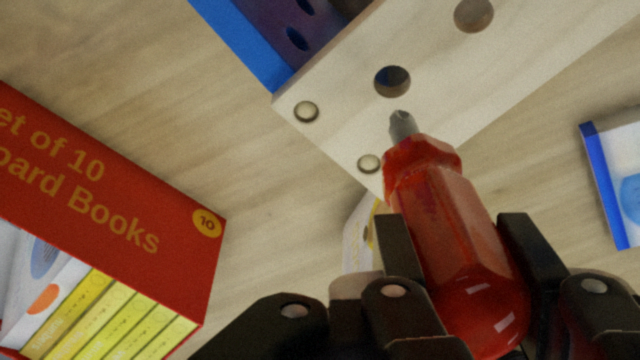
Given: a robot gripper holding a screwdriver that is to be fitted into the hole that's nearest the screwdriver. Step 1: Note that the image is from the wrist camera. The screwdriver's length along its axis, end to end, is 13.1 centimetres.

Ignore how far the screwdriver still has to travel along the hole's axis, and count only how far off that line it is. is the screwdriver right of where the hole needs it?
yes
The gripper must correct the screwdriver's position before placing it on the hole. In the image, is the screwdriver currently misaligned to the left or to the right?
To the right
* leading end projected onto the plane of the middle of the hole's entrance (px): (394, 86)
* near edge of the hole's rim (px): (390, 65)
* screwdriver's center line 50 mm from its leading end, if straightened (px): (405, 196)
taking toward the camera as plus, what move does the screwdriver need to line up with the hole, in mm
+2 mm
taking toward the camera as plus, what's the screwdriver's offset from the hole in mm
-2 mm
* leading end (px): (397, 114)
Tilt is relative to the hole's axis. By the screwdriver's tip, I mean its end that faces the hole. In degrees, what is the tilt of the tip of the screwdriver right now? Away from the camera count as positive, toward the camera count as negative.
+11.8°
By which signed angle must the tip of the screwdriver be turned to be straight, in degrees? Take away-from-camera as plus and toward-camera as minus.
-11.8°
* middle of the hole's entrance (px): (392, 82)
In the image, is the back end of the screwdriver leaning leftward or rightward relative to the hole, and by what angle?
Rightward, 5.2°
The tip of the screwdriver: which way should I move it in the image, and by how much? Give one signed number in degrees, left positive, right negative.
-5.2°
